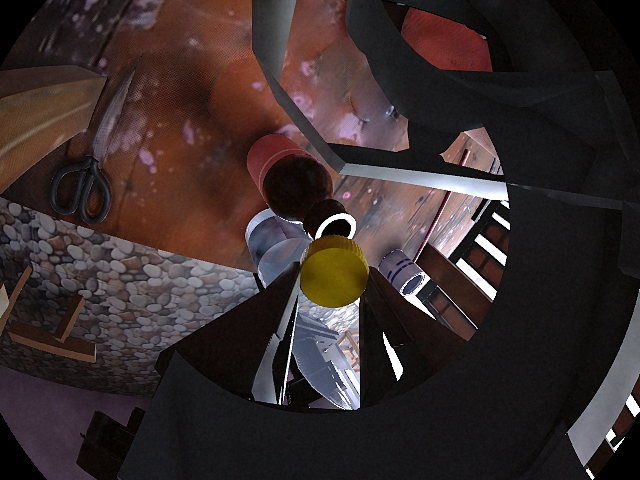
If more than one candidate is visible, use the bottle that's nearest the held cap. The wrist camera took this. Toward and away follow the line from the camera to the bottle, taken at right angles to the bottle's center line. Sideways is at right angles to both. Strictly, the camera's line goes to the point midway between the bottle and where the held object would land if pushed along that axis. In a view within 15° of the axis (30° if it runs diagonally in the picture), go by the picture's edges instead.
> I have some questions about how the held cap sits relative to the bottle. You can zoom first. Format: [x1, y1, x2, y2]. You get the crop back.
[260, 170, 440, 350]
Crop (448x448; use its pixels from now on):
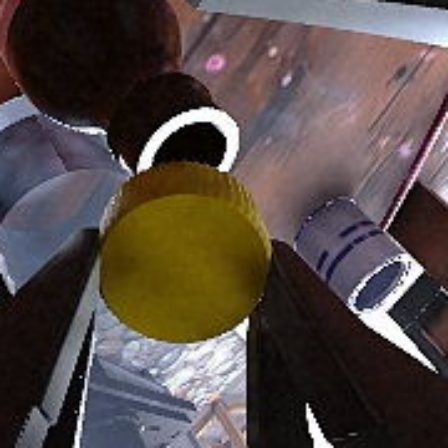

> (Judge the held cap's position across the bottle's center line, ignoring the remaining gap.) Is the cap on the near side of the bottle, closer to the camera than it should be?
Yes

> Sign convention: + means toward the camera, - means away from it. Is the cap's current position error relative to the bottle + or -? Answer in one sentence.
The error is +.

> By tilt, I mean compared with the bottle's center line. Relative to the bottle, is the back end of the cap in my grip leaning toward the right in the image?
No

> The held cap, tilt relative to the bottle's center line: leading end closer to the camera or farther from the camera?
Farther

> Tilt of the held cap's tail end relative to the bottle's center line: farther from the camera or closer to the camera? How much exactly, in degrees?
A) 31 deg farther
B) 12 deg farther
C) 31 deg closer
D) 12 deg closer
C

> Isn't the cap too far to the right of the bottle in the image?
No

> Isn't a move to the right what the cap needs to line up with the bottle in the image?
Yes

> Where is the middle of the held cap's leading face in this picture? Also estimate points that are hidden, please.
(181,238)

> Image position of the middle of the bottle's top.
(189,158)

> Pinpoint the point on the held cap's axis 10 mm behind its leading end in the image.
(183,262)

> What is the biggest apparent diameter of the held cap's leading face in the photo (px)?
164 px

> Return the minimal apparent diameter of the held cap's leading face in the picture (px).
147 px

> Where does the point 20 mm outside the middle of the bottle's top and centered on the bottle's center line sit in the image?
(237,214)

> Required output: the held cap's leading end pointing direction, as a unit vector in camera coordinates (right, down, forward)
[0.02, -0.34, 0.94]

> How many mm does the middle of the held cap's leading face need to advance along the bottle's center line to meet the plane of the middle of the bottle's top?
21 mm

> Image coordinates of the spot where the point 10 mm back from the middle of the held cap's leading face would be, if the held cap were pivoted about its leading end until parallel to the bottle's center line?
(207,274)

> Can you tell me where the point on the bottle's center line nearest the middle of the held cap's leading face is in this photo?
(240,217)

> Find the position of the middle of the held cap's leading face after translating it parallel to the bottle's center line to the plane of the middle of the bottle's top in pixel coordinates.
(135,174)
